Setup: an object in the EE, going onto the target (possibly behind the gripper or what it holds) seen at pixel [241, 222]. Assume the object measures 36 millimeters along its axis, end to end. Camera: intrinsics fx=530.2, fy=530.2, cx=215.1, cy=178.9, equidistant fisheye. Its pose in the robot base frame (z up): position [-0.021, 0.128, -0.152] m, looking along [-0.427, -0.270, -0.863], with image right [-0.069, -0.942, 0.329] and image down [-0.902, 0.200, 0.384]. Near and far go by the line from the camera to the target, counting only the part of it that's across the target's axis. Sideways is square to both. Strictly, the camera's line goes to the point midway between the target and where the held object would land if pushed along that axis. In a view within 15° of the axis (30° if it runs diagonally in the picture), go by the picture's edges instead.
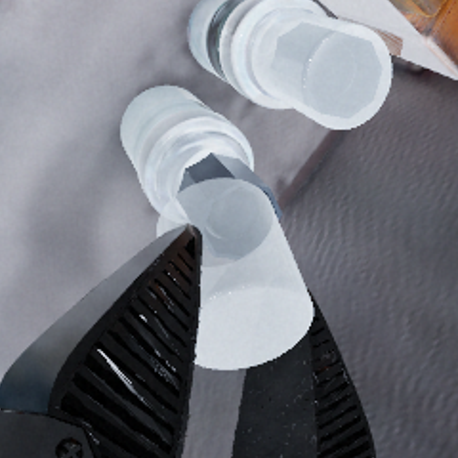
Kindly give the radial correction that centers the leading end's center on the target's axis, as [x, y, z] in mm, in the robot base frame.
[-6.8, -10.7, 0.0]
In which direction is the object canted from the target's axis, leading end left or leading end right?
right
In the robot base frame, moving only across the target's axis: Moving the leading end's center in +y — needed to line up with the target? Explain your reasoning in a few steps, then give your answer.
Move right ≈ 6.1 mm, along [0.48, -0.88, 0.00]
Move away from the camera ≈ 11.1 mm, along [-0.88, -0.48, 0.00]
y: 6.1 × -0.88 + 11.1 × -0.48 = -10.7 mm
=> no
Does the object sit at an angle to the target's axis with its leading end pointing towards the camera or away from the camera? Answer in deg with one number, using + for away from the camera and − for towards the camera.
-7
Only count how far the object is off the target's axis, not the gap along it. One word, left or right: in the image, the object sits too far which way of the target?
left
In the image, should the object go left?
No
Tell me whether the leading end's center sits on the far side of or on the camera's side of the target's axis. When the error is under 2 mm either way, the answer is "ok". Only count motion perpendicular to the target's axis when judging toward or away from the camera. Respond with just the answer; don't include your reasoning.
camera's side
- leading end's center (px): (215, 225)
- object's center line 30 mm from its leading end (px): (240, 312)
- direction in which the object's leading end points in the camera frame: [-0.19, -0.60, 0.78]
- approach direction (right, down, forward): [-0.33, -0.38, 0.86]
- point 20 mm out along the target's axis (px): (269, 257)
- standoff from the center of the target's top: 9.5 mm
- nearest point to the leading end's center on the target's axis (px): (253, 238)
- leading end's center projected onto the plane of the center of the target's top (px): (204, 210)
